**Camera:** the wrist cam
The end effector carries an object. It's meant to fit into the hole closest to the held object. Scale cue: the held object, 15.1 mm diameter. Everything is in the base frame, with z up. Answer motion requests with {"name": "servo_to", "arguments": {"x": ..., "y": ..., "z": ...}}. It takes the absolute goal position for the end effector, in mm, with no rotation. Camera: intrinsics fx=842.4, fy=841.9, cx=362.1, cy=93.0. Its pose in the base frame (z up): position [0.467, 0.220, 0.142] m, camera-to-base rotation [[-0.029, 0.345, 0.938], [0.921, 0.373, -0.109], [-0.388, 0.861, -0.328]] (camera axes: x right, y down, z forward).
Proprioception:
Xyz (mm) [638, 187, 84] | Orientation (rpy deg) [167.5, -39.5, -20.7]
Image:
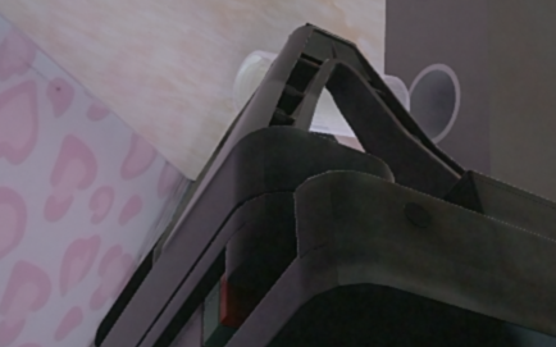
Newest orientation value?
[167.5, -39.5, -20.7]

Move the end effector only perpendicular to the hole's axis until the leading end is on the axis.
{"name": "servo_to", "arguments": {"x": 639, "y": 185, "z": 80}}
